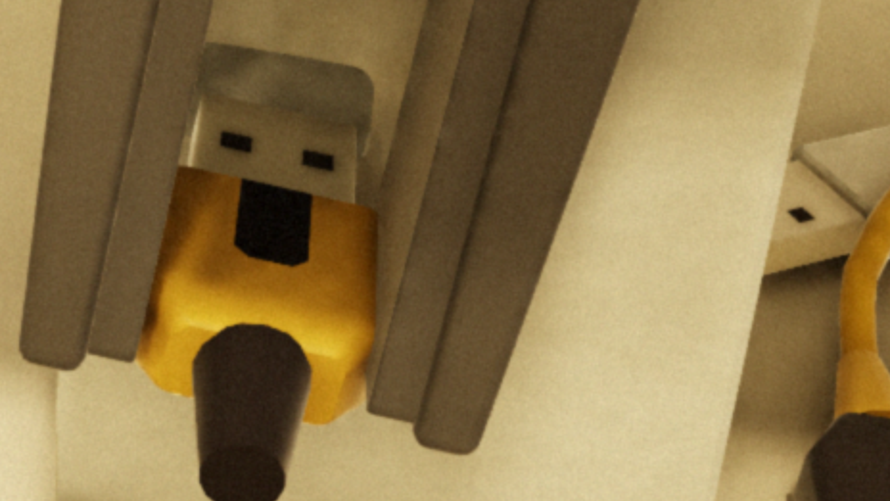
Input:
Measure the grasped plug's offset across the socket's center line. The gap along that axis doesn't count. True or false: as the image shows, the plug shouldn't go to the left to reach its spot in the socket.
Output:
False

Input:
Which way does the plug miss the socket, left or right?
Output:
right

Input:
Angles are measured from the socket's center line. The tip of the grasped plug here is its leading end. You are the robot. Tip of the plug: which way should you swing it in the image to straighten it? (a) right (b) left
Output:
a

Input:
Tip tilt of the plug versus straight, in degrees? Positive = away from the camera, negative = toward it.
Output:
+4°

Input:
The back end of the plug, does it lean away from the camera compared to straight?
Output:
No

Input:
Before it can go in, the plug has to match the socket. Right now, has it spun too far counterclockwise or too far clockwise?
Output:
clockwise
